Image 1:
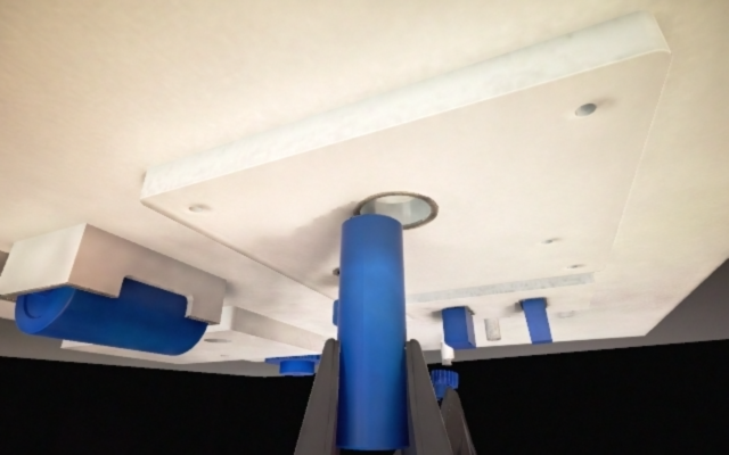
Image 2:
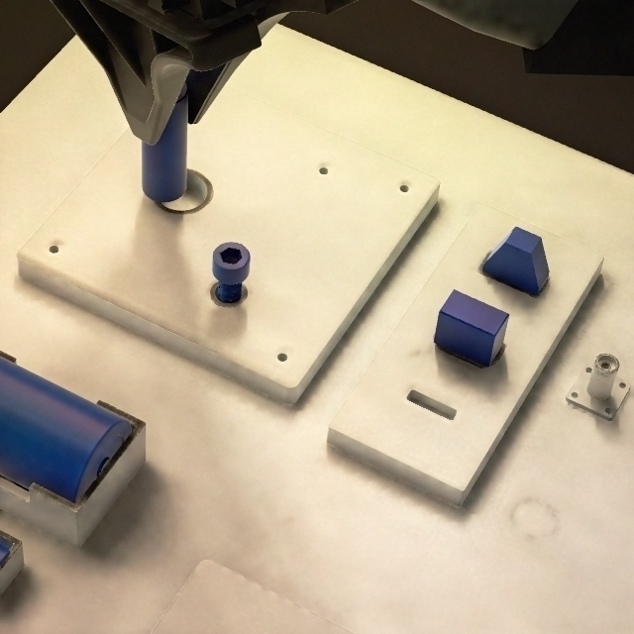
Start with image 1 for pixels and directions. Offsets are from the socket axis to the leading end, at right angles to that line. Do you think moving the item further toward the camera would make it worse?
Yes
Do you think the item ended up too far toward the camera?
Yes
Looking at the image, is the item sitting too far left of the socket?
Yes
